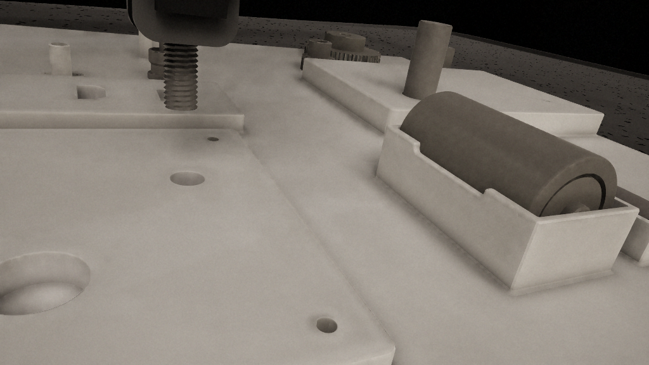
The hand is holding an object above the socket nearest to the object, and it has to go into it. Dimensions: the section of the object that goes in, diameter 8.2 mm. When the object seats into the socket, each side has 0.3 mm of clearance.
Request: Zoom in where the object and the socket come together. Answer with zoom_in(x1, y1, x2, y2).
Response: zoom_in(100, 40, 290, 230)
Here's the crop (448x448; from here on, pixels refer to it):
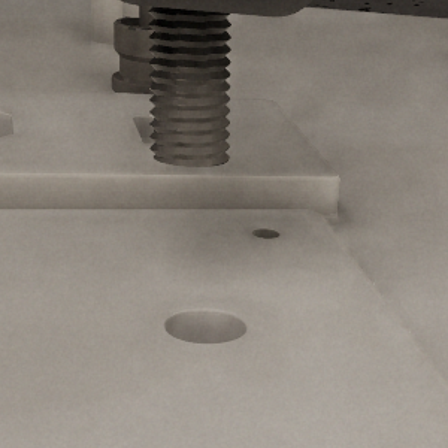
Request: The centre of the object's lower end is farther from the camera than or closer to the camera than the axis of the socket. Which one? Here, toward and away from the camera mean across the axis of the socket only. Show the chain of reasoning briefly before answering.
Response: Leading end at (190, 158), socket at (206, 325)
Gap along the axis ≈ 18.9 mm
Pushed straight in, it lands at (187, 315)
Its miss has a component of 9.3 px farther from the camera
Scale that way ≈ 3.7 px/mm
Offset = 9.3 / 3.7 = 2.5 mm
Answer: farther
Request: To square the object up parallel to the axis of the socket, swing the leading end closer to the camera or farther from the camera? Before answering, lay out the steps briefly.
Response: Leading end at (190, 158)
10 mm back along its center line: (190, 64)
If it were straight, that would be at (192, 66)
The difference has a component of 1.8 px farther from the camera
At about 2.12 px/mm, that's 1.8 / 2.12 = 0.8 mm
Its upper end leans asin(0.8 / 10) = 5° that way, so its leading end points closer to the camera
Answer: farther
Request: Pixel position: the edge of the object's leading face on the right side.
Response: (229, 160)
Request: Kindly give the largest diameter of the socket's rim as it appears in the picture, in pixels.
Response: 81
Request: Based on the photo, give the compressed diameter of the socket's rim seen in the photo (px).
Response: 33
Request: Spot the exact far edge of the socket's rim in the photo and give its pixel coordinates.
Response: (206, 309)
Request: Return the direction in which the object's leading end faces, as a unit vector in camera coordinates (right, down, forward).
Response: [-0.11, 0.93, 0.34]
